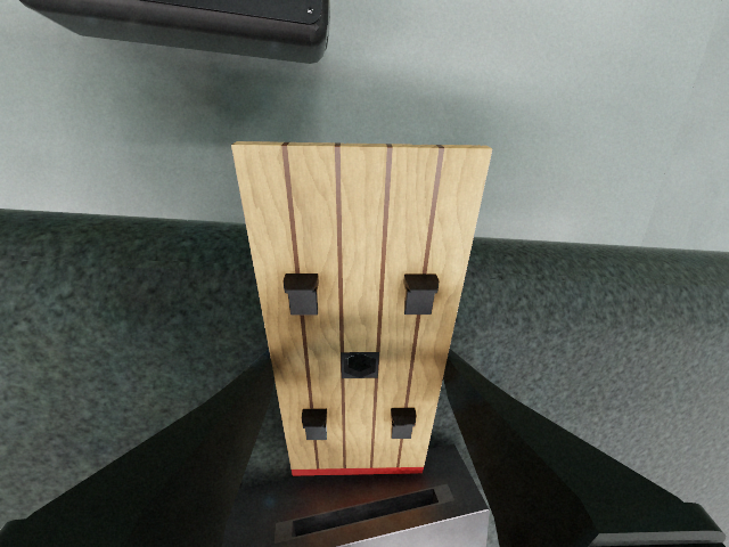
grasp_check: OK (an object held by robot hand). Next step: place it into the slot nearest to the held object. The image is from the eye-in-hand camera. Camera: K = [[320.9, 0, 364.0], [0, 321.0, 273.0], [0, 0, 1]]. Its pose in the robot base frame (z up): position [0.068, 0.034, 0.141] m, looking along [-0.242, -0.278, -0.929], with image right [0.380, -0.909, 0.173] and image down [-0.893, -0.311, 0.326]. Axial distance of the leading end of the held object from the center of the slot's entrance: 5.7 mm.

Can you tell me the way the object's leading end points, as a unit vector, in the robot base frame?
[-0.90, -0.39, -0.21]
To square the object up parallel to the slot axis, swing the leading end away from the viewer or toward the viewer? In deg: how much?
12° toward
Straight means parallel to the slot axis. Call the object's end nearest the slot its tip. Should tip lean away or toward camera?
toward
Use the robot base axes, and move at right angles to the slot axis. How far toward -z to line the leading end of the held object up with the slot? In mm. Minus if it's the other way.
-20
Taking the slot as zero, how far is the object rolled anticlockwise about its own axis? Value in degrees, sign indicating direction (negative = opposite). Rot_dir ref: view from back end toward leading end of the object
-9
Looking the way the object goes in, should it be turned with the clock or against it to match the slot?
Against it
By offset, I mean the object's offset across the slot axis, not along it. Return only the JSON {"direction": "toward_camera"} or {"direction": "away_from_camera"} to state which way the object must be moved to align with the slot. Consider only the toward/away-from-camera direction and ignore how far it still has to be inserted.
{"direction": "toward_camera"}
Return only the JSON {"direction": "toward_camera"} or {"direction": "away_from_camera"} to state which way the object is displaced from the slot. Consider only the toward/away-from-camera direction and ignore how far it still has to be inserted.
{"direction": "away_from_camera"}
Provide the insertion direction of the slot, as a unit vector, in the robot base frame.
[-0.89, -0.45, 0.00]
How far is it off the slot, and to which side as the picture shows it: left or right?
2 mm to the left
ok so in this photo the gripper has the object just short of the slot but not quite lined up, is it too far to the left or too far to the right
too far to the left
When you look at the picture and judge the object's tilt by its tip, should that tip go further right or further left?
The tip should go further right.
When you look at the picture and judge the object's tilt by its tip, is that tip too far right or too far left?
The tip is too far left.
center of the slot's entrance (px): [366, 511]
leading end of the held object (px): [357, 470]
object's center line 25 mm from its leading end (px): [358, 445]
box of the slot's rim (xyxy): [291, 488, 439, 537]
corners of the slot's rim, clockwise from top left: [292, 521], [433, 488], [439, 502], [291, 537]
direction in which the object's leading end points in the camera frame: [-0.02, 0.85, 0.52]
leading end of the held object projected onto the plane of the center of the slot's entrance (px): [358, 477]
